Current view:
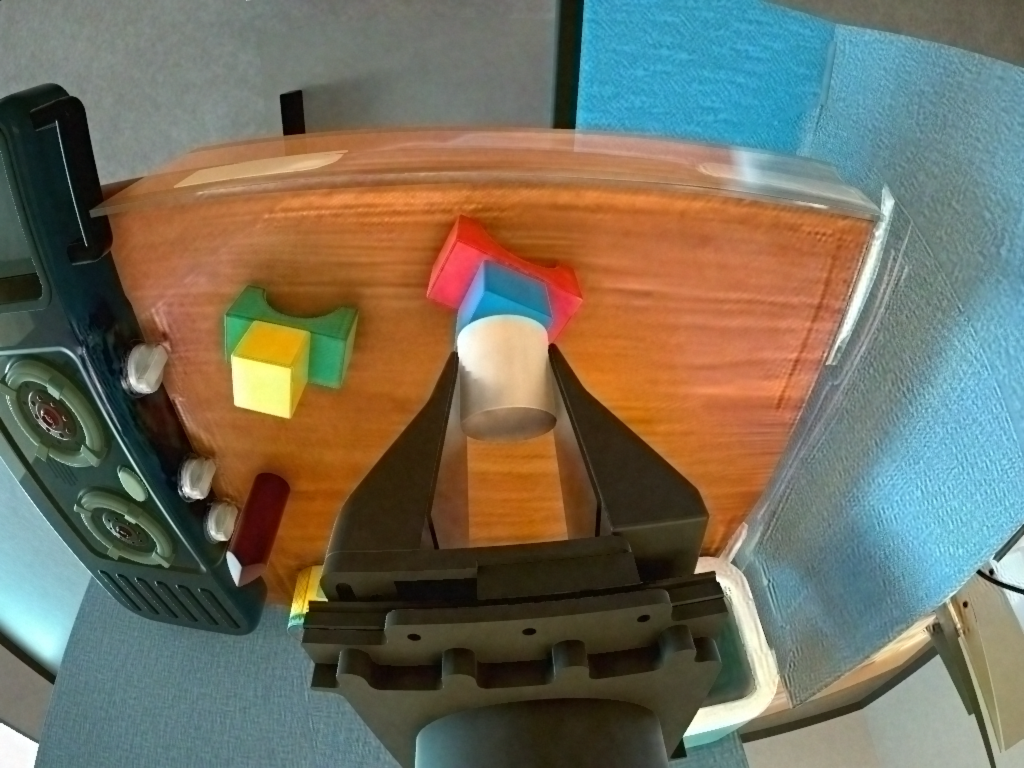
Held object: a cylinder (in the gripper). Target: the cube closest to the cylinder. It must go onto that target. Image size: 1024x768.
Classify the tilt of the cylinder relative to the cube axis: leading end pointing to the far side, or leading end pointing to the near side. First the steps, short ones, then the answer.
If it were straight, the cylinder would be seen about 33° from end-on
It's seen about 59° from end-on
Its back end leans 59 - 33 = 26° to the far side, so its leading end points to the near side
=> near side
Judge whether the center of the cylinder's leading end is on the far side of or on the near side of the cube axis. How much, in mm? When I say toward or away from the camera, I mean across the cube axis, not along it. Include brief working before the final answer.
Leading end at (502, 338), cube at (503, 335)
Gap along the axis ≈ 27.5 mm
Pushed straight on, it lands at (500, 297)
Its miss has a component of 37.9 px to the near side
Scale that way ≈ 2.32 px/mm
Offset = 37.9 / 2.32 = 16.3 mm
=> near side, 16.3 mm
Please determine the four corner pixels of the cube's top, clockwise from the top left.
(484, 289), (555, 318), (519, 376), (452, 351)
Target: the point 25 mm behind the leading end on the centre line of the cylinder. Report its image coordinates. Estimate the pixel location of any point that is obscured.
(507, 411)
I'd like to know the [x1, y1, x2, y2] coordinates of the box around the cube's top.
[452, 289, 555, 376]
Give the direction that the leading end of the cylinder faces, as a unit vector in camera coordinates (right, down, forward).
[-0.07, -0.90, 0.43]
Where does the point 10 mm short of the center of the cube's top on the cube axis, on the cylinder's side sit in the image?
(503, 350)
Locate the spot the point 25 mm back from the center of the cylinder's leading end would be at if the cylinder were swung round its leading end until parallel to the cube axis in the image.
(504, 387)
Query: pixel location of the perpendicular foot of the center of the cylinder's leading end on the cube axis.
(505, 379)
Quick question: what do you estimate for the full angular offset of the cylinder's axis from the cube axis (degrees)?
26°
